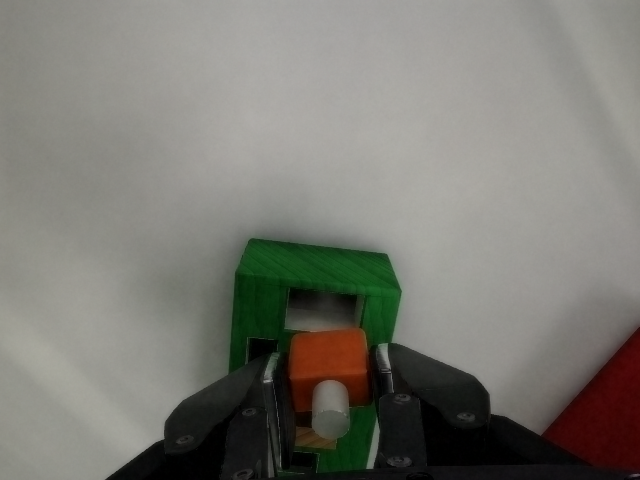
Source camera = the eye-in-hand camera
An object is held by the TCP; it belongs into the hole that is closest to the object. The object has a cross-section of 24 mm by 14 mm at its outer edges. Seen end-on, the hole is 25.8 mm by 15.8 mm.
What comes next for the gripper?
Twist the object 13.5° clockwise, as seen from its back end. Shift the object 0.2 cm left and 0.7 cm toward the camera. Then slide it straight in.

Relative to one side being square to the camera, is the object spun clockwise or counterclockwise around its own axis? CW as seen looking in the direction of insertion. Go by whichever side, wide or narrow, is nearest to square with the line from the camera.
counterclockwise

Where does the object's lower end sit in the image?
x=329, y=345

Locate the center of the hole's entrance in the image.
x=324, y=313

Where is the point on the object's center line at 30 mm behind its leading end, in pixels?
x=330, y=408

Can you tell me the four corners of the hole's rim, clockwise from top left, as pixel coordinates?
x=287, y=287, x=365, y=296, x=358, y=338, x=283, y=330

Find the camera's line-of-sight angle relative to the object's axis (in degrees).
33.4°

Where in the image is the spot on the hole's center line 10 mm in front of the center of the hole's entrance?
x=324, y=328

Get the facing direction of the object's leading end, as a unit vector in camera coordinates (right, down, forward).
[0.01, -0.35, 0.94]

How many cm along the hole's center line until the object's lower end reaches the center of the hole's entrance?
0.9 cm

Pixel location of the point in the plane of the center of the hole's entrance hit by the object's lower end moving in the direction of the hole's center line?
x=329, y=331

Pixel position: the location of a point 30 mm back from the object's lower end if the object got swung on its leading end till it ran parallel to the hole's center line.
x=332, y=407

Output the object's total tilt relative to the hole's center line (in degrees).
1.2°
